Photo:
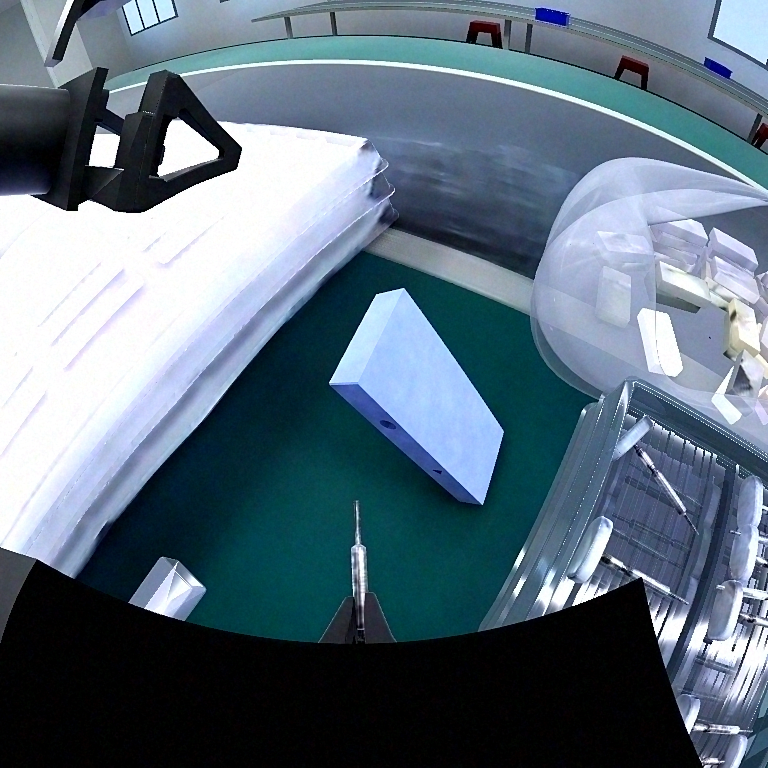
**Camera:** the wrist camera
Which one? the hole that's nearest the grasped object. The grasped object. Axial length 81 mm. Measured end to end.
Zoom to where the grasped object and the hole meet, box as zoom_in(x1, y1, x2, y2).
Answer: zoom_in(230, 360, 480, 610)
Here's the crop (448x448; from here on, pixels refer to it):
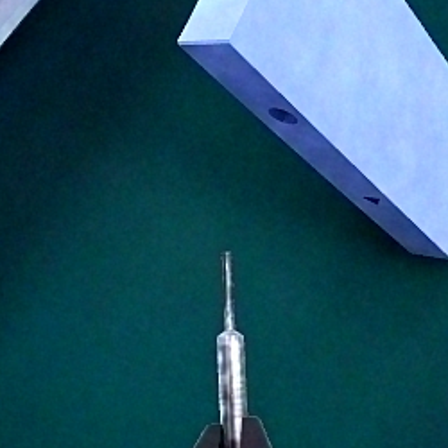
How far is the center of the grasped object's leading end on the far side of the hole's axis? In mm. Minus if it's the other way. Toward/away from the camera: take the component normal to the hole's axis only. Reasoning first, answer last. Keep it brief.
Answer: Leading end at (226, 251), hole at (282, 116)
Gap along the axis ≈ 34.8 mm
Pushed straight in, it lands at (283, 116)
Its miss has a component of 0.2 px to the far side
Scale that way ≈ 1.54 px/mm
Offset = 0.2 / 1.54 = 0.1 mm
So: 0.1
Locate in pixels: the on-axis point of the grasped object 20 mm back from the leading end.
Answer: (230, 340)
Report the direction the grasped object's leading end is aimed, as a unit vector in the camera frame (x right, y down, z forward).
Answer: [-0.06, -0.89, 0.46]
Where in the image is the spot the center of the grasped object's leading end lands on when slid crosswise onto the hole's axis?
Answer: (225, 250)
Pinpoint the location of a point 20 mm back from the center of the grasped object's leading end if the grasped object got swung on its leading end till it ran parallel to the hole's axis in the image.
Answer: (191, 333)
